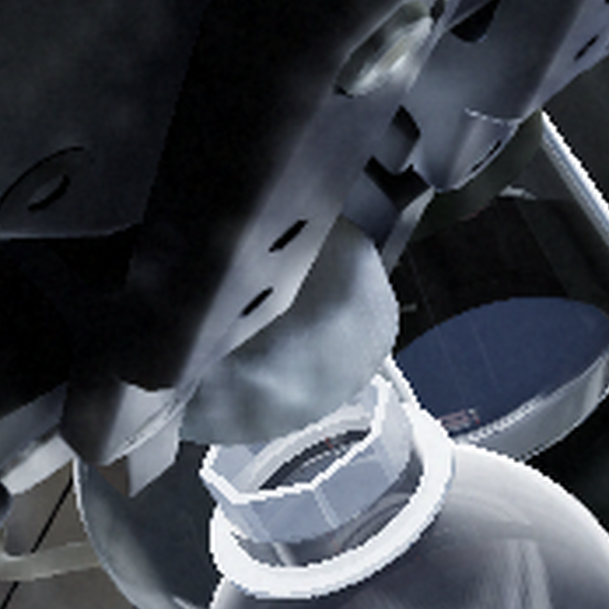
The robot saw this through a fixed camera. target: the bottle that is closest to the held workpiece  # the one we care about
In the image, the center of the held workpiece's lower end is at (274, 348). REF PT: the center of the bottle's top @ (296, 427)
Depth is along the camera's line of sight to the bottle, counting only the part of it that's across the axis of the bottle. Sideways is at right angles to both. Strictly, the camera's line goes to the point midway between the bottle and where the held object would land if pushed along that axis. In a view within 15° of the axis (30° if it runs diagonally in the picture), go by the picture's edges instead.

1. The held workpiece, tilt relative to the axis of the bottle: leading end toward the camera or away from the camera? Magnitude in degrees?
away, 8.4°

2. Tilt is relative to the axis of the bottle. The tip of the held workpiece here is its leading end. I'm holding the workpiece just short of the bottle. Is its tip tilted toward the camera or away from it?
Away from the camera.

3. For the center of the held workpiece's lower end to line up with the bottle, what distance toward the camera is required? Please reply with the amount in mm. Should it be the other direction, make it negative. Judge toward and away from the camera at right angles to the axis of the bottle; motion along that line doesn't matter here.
0.5
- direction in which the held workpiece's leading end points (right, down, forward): [0.18, 0.76, 0.63]
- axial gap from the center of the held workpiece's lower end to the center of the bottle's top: 10.8 mm
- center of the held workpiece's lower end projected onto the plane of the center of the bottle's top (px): (310, 416)
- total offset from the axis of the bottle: 2.1 mm
